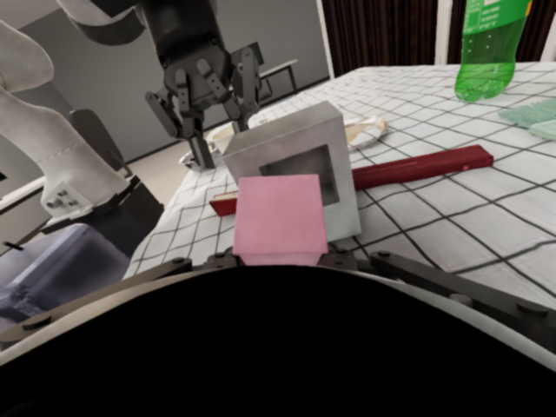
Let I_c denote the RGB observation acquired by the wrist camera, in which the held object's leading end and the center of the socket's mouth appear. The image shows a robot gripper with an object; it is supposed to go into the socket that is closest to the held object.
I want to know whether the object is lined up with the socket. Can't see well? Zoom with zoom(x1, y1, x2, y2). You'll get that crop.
zoom(150, 80, 400, 330)
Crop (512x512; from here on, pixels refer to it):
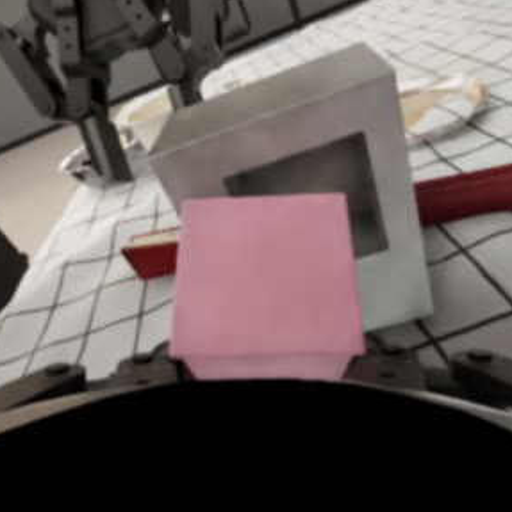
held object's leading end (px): [265, 236]
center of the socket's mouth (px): [310, 216]
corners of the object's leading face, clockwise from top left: [181, 196], [345, 190], [329, 266], [206, 270]
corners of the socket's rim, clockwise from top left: [221, 178], [364, 130], [390, 249], [268, 283]
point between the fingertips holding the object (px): [269, 356]
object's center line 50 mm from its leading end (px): [269, 376]
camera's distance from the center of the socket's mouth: 16.9 cm
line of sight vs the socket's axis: 30 deg
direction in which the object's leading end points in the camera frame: [-0.02, -0.88, 0.47]
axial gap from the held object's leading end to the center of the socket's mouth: 15 mm
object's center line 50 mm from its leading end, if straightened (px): [268, 337]
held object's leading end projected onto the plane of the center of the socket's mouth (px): [265, 215]

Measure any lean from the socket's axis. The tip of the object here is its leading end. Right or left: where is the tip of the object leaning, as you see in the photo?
right

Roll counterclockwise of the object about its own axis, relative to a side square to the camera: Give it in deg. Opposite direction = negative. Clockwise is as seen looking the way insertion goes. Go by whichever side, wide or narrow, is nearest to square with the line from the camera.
1

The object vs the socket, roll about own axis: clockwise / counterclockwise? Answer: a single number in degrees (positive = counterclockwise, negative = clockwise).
-17

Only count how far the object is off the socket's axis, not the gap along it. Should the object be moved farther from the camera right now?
Yes

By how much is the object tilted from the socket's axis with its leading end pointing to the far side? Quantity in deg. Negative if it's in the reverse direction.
-26

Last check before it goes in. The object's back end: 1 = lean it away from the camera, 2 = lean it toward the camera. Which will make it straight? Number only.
2
